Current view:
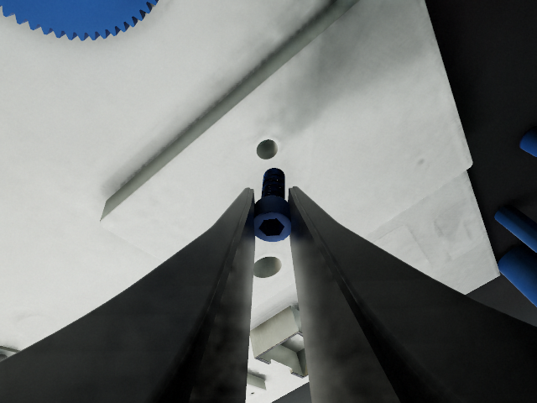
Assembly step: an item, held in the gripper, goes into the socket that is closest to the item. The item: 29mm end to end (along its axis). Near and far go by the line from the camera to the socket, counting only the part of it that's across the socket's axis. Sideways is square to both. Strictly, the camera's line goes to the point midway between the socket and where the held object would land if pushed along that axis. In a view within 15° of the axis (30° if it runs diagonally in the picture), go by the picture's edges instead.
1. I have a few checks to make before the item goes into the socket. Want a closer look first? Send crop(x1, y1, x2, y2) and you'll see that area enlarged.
crop(210, 90, 330, 210)
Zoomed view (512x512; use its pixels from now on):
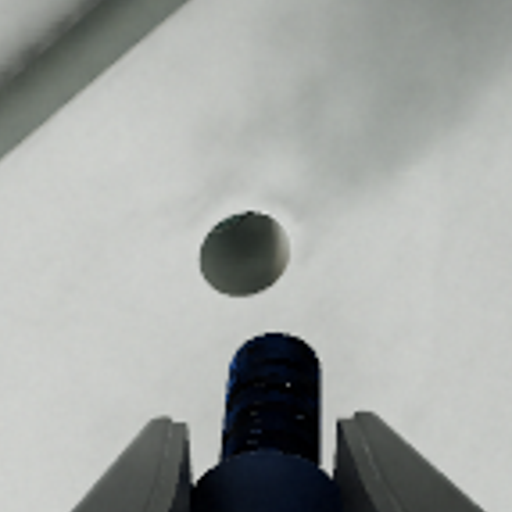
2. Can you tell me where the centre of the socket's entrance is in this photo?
(245, 255)
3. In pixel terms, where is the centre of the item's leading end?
(275, 369)
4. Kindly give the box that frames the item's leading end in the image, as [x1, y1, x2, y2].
[228, 329, 321, 407]
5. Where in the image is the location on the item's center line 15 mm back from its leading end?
(269, 472)
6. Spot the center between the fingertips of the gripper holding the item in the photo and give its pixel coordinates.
(254, 452)
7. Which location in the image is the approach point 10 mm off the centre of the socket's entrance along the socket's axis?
(269, 307)
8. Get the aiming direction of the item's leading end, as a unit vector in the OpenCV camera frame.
[0.04, -0.61, 0.79]
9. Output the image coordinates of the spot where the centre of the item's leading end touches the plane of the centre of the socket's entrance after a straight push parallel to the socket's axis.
(234, 278)
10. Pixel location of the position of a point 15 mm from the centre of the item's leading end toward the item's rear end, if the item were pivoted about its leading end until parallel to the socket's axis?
(320, 470)
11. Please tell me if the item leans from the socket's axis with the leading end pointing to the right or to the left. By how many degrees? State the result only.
right, 14°
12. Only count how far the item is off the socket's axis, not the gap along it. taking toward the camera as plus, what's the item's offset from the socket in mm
-1.8 mm
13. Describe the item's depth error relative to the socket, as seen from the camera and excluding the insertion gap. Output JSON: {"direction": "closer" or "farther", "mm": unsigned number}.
{"direction": "farther", "mm": 1.8}
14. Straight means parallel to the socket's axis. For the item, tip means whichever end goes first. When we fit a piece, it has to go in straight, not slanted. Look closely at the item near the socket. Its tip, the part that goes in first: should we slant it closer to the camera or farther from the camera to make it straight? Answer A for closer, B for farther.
A
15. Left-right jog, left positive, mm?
-1.9 mm
